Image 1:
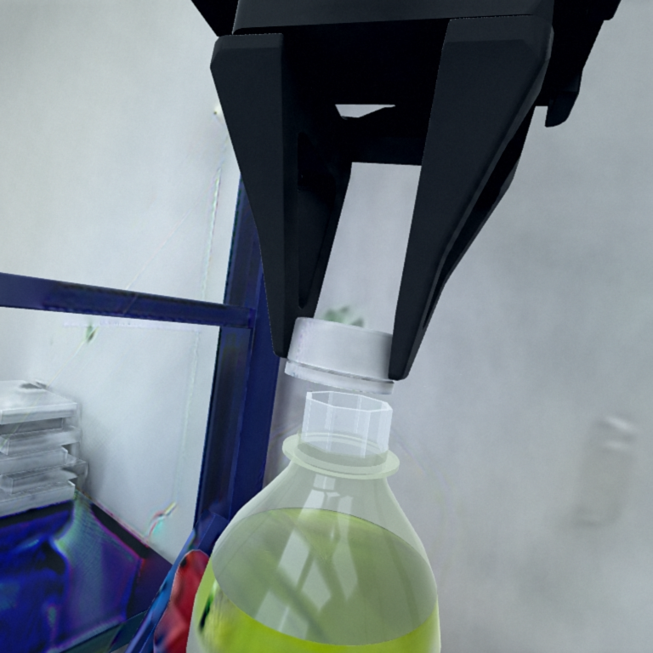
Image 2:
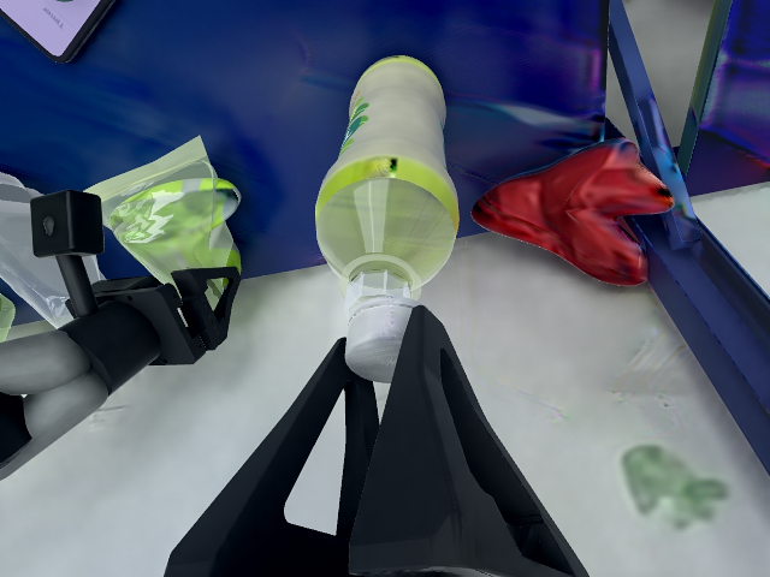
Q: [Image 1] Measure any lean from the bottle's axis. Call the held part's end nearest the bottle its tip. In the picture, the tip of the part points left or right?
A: left

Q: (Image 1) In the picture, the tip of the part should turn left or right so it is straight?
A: right

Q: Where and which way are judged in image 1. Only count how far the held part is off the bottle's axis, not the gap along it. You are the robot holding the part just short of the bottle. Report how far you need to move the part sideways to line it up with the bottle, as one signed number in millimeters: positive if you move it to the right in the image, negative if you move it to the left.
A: +3.3 mm

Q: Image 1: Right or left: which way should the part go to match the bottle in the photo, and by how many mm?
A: Right, 3.3 mm

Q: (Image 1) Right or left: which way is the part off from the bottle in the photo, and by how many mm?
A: Left, 3.3 mm

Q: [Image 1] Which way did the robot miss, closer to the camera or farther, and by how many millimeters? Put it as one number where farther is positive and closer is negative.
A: +4.1 mm

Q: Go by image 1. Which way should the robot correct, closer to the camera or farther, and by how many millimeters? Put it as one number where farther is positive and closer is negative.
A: -4.1 mm

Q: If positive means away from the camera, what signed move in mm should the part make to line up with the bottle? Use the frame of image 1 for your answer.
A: -4.1 mm

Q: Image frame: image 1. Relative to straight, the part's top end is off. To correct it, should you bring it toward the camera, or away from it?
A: toward
